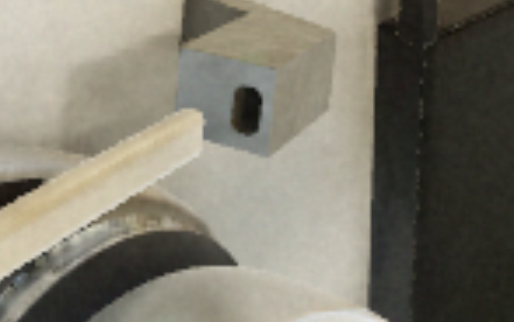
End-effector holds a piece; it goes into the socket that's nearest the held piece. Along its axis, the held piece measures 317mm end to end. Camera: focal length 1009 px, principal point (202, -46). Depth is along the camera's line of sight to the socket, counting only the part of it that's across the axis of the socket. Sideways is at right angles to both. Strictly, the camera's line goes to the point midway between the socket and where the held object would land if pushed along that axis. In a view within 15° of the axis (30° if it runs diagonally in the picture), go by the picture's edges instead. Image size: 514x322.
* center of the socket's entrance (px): (246, 110)
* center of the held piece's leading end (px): (195, 128)
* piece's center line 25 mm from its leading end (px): (145, 157)
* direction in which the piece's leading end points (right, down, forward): [0.56, -0.18, 0.81]
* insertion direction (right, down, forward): [0.45, -0.14, 0.88]
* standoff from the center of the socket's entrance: 21 mm
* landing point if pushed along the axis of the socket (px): (225, 109)
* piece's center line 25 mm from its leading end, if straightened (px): (154, 154)
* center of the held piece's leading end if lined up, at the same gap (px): (217, 129)
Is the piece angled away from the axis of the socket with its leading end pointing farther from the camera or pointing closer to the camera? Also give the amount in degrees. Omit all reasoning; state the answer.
7 degrees closer
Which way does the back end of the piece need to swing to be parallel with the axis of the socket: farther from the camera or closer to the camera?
closer
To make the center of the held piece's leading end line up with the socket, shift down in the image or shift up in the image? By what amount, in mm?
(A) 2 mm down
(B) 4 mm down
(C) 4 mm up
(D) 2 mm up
B
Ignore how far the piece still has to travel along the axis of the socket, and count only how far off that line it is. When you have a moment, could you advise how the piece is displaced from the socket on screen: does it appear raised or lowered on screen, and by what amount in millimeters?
Raised, 4 mm
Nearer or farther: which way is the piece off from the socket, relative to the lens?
Farther
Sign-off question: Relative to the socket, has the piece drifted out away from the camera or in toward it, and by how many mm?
Out away from the camera, 6 mm
